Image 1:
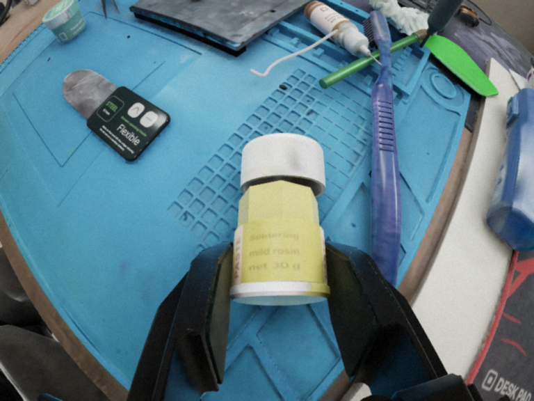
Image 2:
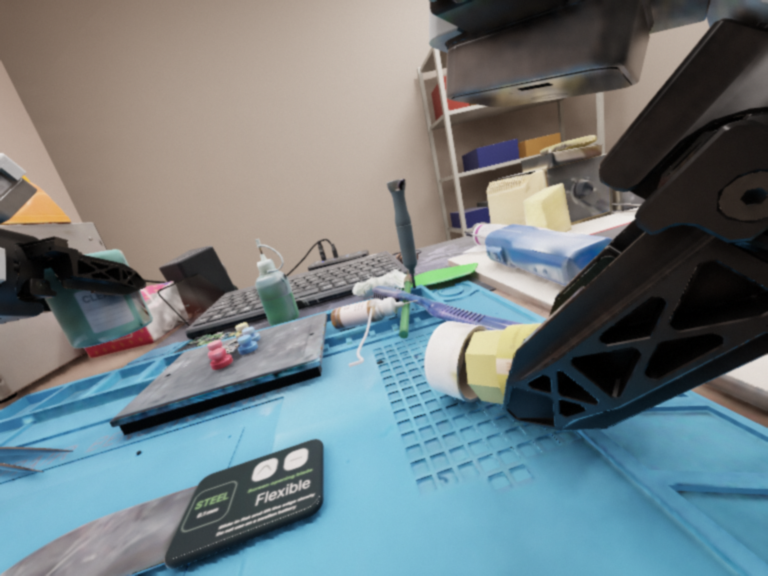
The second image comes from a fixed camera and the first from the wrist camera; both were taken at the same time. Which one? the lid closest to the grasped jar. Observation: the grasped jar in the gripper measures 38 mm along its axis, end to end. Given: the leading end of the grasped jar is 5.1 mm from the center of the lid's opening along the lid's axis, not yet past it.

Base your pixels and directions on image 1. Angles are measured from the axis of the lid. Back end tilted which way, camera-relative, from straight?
Toward the camera.

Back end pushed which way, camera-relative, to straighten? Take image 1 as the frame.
Away from the camera.

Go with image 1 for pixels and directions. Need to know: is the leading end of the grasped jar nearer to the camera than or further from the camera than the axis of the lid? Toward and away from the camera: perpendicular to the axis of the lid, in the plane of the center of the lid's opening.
nearer

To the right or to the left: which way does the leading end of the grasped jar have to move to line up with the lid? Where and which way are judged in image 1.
right

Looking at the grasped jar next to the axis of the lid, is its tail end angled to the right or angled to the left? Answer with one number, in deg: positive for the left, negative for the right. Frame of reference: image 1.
-1

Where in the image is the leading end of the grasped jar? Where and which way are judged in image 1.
[278, 201]

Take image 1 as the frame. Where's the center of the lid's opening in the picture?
[282, 190]

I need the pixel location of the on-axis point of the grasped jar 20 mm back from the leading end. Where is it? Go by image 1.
[279, 250]

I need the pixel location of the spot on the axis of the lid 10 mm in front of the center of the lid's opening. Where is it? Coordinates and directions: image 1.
[283, 215]

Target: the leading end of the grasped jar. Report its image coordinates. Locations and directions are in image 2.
[485, 364]

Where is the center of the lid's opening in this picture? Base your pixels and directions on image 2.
[476, 363]

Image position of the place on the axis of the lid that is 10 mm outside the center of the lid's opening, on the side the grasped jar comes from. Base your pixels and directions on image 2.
[498, 369]

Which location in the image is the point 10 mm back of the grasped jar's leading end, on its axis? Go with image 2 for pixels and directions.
[507, 365]

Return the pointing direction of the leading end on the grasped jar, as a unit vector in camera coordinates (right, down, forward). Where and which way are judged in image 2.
[-0.65, 0.14, 0.75]

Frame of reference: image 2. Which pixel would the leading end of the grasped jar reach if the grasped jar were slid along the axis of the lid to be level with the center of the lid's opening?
[474, 361]

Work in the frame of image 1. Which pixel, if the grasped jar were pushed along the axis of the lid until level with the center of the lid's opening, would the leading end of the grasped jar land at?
[278, 188]
